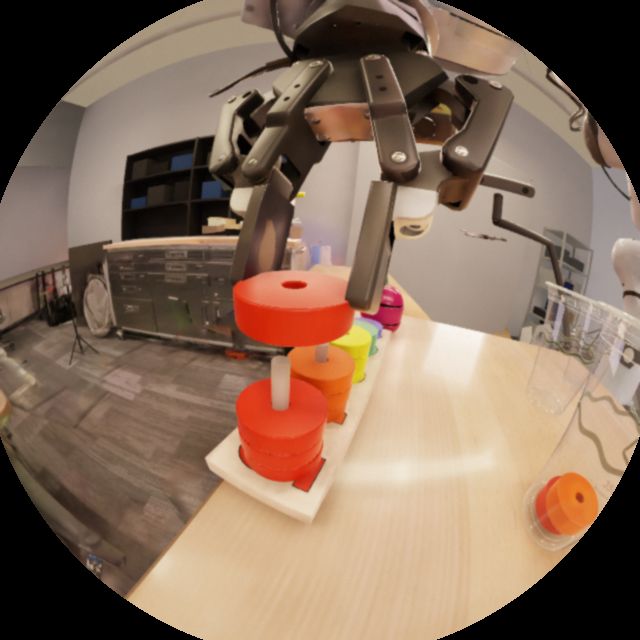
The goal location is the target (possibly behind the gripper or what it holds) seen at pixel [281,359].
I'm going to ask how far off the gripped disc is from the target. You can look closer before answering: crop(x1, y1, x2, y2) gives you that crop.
crop(210, 240, 390, 420)
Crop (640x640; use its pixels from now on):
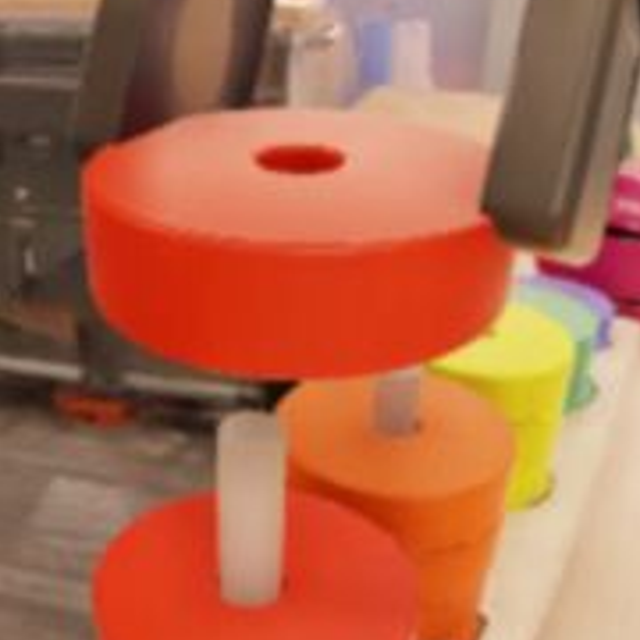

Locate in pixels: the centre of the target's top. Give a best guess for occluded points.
(252, 426)

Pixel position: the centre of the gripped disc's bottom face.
(300, 271)

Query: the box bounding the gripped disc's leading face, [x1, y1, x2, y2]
[91, 199, 509, 383]

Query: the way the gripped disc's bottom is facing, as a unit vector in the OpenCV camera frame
[-0.06, 0.90, 0.43]

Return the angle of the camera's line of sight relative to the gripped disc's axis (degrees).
65

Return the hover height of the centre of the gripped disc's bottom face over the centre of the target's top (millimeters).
17

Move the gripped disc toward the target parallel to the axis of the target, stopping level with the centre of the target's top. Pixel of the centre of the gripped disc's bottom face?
(291, 436)

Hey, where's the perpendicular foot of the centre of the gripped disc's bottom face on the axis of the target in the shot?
(258, 262)

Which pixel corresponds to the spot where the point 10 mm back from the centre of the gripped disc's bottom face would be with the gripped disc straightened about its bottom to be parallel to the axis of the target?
(308, 160)

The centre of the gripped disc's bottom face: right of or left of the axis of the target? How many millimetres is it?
4 mm right

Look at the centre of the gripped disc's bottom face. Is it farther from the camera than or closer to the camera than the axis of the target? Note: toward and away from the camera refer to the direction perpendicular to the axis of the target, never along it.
closer

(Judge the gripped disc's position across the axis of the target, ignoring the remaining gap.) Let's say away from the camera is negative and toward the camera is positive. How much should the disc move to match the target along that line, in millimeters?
-2 mm

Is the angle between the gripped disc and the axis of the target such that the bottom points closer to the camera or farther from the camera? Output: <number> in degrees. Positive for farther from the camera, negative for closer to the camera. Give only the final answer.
4

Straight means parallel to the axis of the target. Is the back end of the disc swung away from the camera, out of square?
No
